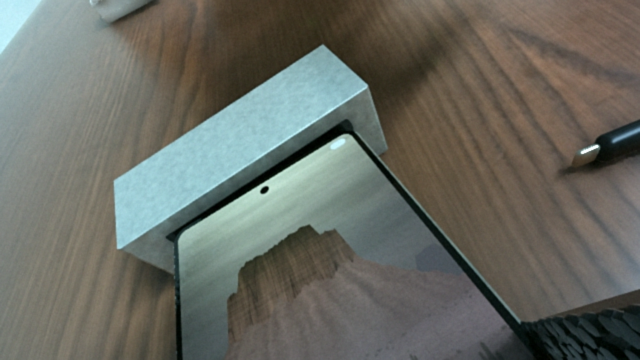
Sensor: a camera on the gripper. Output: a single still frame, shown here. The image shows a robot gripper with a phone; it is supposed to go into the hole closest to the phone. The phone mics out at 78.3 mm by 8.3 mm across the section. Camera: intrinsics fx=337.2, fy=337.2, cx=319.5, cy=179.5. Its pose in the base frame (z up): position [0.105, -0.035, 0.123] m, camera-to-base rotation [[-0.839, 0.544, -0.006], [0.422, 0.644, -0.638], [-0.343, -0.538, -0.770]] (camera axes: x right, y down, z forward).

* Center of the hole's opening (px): [262, 183]
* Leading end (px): [266, 186]
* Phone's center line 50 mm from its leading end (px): [307, 298]
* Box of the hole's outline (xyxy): [171, 122, 347, 242]
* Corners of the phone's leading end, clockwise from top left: [177, 230], [346, 127], [353, 143], [192, 241]
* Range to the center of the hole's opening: 13.7 cm
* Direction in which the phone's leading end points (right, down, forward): [-0.33, -0.59, 0.74]
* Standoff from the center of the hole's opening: 6.7 mm
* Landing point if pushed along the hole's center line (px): [261, 174]

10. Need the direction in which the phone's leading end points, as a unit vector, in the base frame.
[-0.04, -0.99, -0.14]

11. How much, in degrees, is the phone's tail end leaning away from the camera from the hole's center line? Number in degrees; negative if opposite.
-7

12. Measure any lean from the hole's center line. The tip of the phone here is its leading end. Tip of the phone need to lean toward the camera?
Yes

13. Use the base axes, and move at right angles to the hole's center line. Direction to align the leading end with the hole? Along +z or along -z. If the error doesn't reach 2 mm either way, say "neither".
-z

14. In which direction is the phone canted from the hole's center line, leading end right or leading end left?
Right

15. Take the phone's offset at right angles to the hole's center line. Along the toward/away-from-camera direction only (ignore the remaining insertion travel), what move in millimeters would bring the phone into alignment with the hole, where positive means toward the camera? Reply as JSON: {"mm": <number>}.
{"mm": -4.9}

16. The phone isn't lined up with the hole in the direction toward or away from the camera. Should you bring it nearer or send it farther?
Farther

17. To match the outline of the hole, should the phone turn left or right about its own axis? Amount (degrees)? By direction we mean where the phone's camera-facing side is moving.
0°
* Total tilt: 8°
